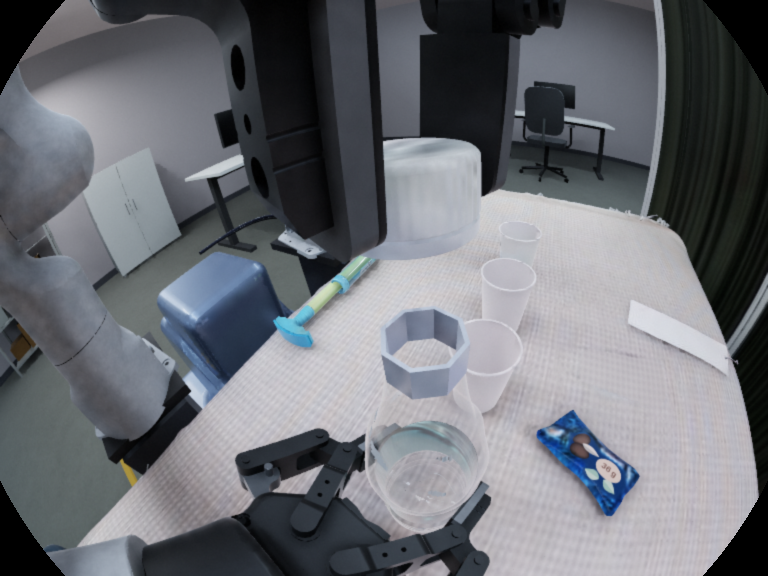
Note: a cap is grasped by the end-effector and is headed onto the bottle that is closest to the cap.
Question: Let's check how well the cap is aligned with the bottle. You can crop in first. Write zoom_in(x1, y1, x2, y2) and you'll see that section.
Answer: zoom_in(190, 90, 570, 470)
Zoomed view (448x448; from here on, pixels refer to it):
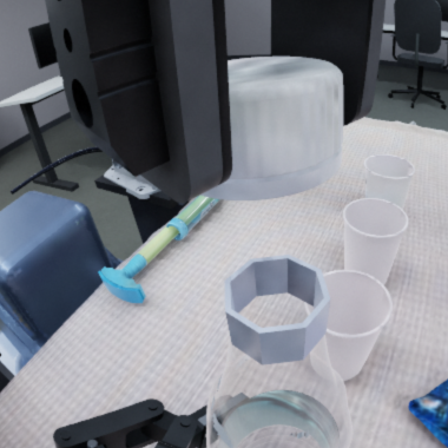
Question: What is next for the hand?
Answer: Shift the cap 1.9 mm to the right and 2.0 mm toward the viewer. Then slide it straight on.
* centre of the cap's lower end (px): [256, 158]
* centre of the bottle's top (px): [275, 289]
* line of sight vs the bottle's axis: 43°
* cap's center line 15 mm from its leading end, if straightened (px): [248, 79]
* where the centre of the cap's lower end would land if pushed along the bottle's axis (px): [267, 284]
